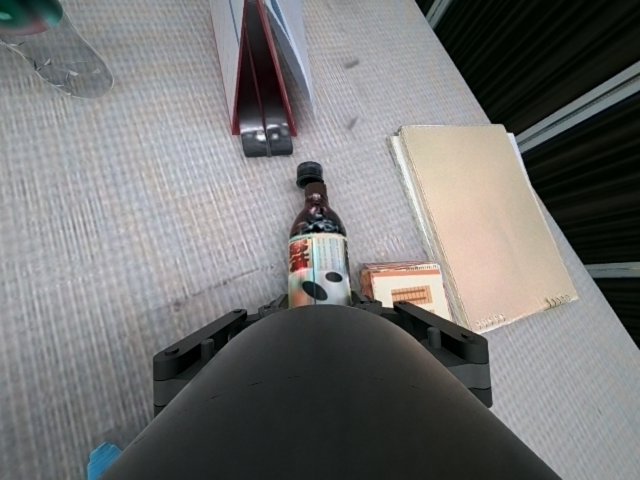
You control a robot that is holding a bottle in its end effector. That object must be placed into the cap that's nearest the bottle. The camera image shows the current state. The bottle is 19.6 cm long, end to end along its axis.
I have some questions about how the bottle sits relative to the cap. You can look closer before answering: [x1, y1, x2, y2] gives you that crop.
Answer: [250, 160, 370, 280]
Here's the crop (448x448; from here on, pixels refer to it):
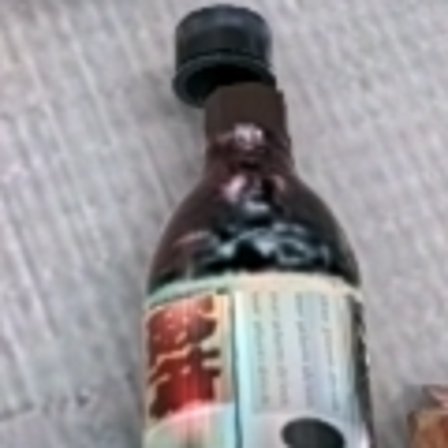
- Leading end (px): x=245, y=104
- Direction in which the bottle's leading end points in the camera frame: [-0.04, -0.97, 0.22]
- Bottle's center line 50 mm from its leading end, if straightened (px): x=251, y=266
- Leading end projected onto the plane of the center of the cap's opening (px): x=245, y=86
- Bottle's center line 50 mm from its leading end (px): x=252, y=266
